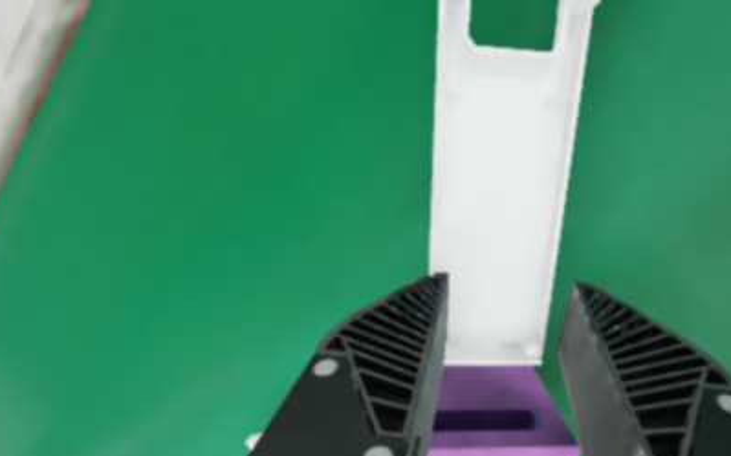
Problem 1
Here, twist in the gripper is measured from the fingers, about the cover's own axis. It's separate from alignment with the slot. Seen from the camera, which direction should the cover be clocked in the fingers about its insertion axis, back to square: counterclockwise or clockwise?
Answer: clockwise

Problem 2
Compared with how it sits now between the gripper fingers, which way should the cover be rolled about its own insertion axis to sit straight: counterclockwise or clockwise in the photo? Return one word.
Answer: clockwise
